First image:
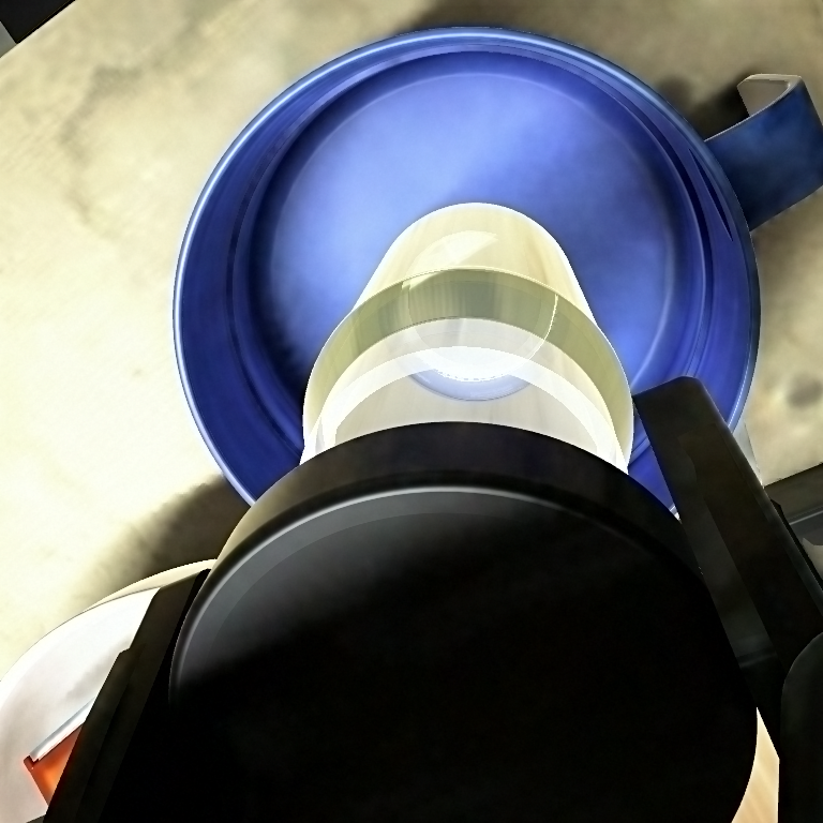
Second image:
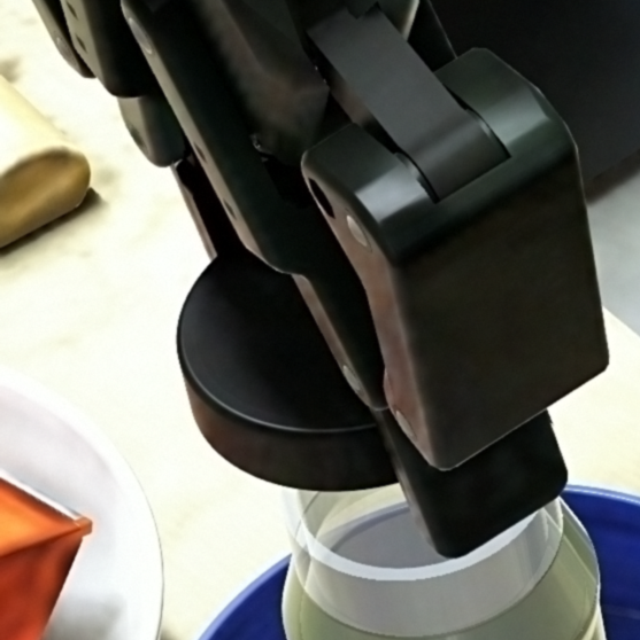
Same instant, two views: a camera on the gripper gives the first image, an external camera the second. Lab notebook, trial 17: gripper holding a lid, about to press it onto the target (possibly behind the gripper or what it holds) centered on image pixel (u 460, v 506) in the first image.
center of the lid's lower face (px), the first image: (459, 661)
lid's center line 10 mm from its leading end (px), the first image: (454, 733)
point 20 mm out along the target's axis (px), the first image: (454, 597)
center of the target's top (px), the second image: (415, 479)
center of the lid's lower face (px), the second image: (361, 367)
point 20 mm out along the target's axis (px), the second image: (394, 383)
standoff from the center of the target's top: 25 mm
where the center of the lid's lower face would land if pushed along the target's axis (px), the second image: (388, 486)
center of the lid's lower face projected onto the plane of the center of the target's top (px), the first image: (465, 536)
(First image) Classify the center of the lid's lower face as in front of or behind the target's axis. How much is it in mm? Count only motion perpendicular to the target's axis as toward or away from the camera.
4 mm behind
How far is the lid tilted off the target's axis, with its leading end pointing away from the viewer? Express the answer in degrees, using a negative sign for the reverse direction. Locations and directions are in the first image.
0
